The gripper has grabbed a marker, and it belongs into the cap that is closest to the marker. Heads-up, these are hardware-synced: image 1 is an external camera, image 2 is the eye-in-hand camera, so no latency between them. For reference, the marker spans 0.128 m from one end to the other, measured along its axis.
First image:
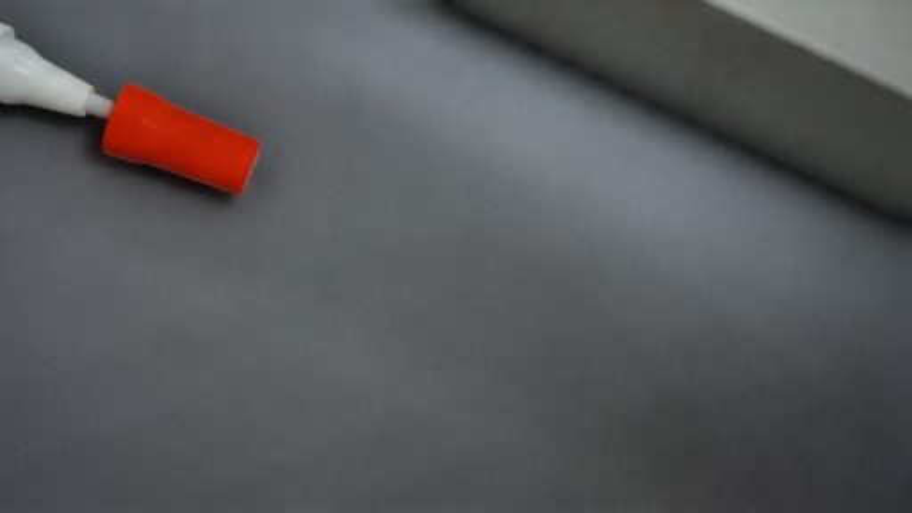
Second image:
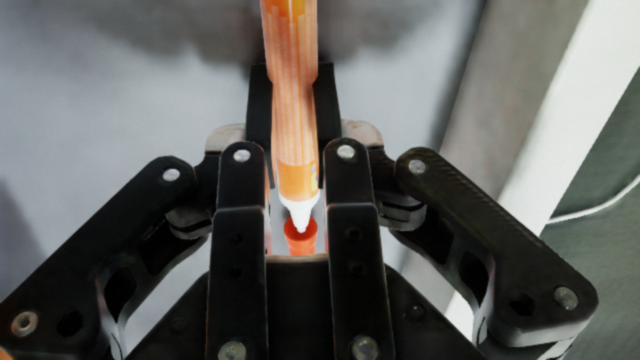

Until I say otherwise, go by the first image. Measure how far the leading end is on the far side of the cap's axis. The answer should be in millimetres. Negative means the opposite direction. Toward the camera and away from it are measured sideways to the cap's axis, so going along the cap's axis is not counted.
-1.7
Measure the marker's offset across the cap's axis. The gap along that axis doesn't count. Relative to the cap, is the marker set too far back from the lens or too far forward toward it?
Too far forward toward the lens, 1.7 mm.
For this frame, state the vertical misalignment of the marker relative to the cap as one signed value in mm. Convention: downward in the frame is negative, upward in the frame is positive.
+0.8 mm
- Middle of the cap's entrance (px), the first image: [117, 117]
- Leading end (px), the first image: [113, 111]
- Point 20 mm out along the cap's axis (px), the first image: [17, 79]
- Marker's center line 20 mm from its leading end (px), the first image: [13, 73]
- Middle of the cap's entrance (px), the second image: [300, 227]
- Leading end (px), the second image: [301, 230]
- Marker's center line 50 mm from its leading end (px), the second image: [296, 146]
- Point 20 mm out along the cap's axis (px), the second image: [298, 197]
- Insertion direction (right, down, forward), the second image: [0.01, 0.66, 0.75]
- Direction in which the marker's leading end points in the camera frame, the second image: [0.01, 0.66, 0.75]
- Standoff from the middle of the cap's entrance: 0.6 mm
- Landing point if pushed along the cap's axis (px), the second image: [301, 231]
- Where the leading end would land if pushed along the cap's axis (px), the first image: [117, 113]
